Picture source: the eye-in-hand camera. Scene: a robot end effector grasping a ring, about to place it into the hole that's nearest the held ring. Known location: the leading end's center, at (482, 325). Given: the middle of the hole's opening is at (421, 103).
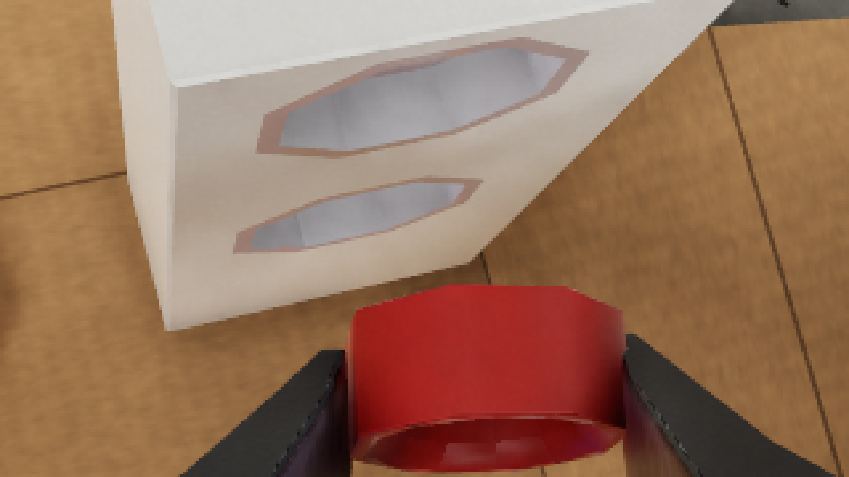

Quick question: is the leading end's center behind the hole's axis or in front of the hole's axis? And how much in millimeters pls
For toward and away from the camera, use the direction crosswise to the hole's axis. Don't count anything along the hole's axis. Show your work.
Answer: Leading end at (482, 325), hole at (421, 103)
Gap along the axis ≈ 27.8 mm
Pushed straight in, it lands at (423, 108)
Its miss has a component of 5.4 px away from the viewer
Scale that way ≈ 2.03 px/mm
Offset = 5.4 / 2.03 = 2.7 mm
=> behind, 2.7 mm
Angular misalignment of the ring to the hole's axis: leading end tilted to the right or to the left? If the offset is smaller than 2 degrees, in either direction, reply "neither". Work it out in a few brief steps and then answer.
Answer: Leading end at (482, 325)
10 mm back along its center line: (486, 405)
If it were straight, that would be at (504, 404)
The difference has a component of 16.7 px to the left
At about 8.32 px/mm, that's 16.7 / 8.32 = 2.0 mm
Its rear end leans asin(2.0 / 10) = 12° that way, so its leading end points to the right
=> right
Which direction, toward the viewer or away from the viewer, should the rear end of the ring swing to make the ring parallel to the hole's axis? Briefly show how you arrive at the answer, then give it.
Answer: If it were straight, the ring would be seen about 84° from end-on
It's seen about 73° from end-on
Its rear end leans 84 - 73 = 11° toward the viewer, so its leading end points away from the viewer
=> away
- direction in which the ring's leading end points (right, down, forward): [-0.07, -0.96, 0.27]
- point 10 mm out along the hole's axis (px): (442, 181)
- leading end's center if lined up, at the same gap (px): (481, 323)
